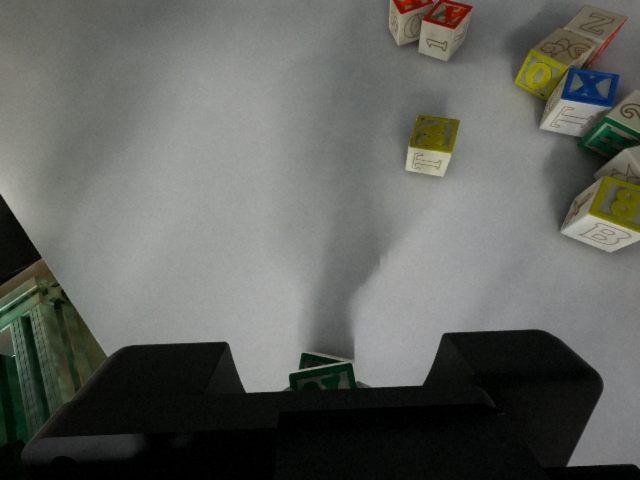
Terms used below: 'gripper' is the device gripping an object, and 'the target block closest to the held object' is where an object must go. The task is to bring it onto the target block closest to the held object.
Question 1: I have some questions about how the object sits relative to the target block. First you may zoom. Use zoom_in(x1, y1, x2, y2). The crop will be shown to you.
zoom_in(270, 300, 440, 470)
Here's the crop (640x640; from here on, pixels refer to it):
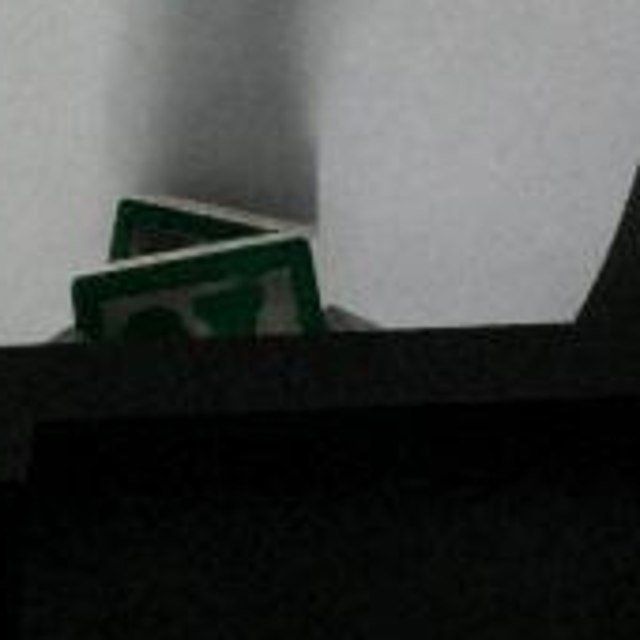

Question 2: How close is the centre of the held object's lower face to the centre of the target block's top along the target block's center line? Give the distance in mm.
Can't tell exactly from nearly end-on: roughly 0 to 19 mm. A look from the side would help.

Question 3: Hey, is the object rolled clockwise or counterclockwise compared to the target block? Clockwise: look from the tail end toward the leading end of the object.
Counterclockwise

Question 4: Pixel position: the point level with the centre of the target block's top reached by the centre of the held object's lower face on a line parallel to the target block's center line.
(211, 355)

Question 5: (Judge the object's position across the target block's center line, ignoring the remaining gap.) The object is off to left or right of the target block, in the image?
Right

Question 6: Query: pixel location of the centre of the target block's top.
(191, 320)

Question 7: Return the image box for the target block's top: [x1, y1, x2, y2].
[75, 195, 306, 459]

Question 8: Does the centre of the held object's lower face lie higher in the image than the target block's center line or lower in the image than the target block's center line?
Lower

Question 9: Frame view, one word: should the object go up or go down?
up

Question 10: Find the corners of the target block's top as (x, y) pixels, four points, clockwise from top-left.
(117, 195), (306, 236), (274, 459), (75, 406)

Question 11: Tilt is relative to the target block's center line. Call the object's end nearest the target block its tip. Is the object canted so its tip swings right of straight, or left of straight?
Left

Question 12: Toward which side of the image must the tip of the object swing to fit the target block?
Right

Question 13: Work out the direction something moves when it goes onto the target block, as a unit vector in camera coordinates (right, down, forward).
[0.19, 0.35, 0.92]

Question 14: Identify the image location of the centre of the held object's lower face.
(205, 360)
